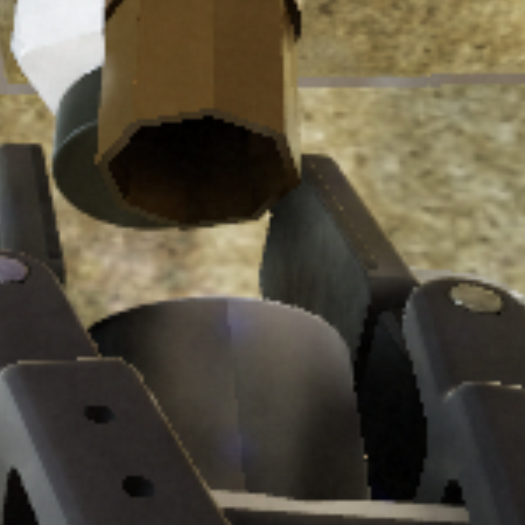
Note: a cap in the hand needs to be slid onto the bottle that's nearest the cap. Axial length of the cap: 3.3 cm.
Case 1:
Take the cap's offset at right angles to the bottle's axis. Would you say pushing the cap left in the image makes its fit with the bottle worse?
No

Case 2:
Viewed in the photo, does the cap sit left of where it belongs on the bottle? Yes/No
No

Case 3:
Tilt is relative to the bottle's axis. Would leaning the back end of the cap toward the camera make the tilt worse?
No

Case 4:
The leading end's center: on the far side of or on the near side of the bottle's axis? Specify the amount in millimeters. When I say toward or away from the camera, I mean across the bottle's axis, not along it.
4.1 mm to the near side
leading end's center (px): [201, 353]
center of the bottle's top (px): [197, 173]
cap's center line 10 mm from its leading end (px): [208, 438]
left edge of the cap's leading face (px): [62, 358]
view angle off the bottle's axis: 52 degrees
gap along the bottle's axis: 28.8 mm
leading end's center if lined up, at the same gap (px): [194, 371]
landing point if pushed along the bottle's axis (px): [203, 153]
